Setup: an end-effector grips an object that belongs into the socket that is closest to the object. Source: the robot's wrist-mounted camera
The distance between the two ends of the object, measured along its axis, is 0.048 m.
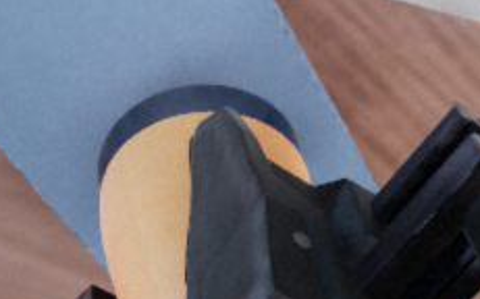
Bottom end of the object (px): [204, 195]
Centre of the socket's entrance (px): [200, 172]
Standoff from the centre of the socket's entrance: 13 mm
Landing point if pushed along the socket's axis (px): [197, 156]
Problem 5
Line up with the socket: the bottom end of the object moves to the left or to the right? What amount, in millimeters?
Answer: 0 mm
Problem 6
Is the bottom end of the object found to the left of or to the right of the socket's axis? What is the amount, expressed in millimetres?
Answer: 0 mm
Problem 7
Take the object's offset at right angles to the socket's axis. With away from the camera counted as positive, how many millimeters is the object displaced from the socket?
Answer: -4 mm
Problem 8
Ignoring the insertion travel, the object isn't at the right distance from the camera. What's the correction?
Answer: Move it farther from the camera.
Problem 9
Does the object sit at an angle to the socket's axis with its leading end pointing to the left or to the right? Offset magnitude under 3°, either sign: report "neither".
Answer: neither
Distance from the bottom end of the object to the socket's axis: 4 mm
